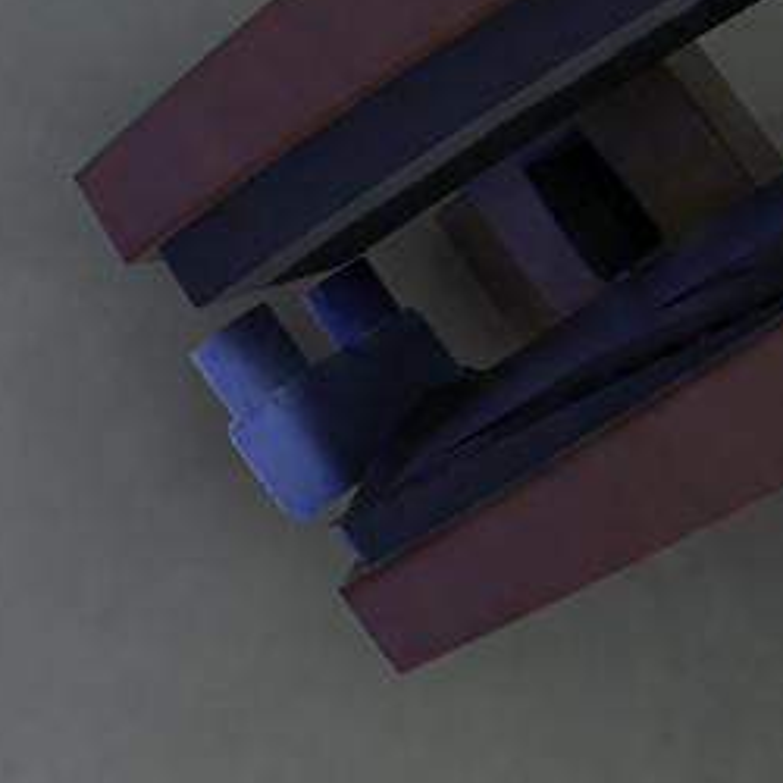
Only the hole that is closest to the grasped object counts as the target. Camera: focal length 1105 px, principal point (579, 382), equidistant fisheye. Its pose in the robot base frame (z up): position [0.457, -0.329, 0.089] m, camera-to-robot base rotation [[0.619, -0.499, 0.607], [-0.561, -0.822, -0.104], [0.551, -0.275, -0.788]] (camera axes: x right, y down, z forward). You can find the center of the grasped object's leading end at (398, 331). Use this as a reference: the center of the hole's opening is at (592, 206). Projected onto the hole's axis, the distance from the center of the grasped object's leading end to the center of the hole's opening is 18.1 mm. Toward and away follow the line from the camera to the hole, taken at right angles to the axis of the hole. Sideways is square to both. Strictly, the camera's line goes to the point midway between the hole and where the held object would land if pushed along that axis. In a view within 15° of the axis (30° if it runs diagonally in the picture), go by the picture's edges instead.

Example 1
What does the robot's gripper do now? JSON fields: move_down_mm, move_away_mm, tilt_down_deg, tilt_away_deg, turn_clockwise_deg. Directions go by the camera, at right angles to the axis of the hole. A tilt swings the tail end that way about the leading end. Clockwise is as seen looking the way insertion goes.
{"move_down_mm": -0.3, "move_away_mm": -8.2, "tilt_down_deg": -1, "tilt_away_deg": 7, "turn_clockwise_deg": -2}
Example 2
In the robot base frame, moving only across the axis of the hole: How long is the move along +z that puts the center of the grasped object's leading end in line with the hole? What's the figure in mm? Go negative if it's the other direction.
7.3
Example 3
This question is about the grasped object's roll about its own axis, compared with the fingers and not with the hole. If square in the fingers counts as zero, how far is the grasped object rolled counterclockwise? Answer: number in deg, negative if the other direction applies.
2.8
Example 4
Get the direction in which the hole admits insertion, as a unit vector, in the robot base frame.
[0.89, 0.00, -0.45]
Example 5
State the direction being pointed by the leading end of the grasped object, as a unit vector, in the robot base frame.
[0.83, 0.02, -0.55]
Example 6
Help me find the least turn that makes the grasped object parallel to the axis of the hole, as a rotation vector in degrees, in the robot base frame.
[-1, -6, -1]
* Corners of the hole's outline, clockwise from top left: (518, 171), (578, 123), (667, 243), (604, 287)
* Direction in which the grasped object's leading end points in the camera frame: [0.20, -0.28, 0.94]
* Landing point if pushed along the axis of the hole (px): (506, 264)
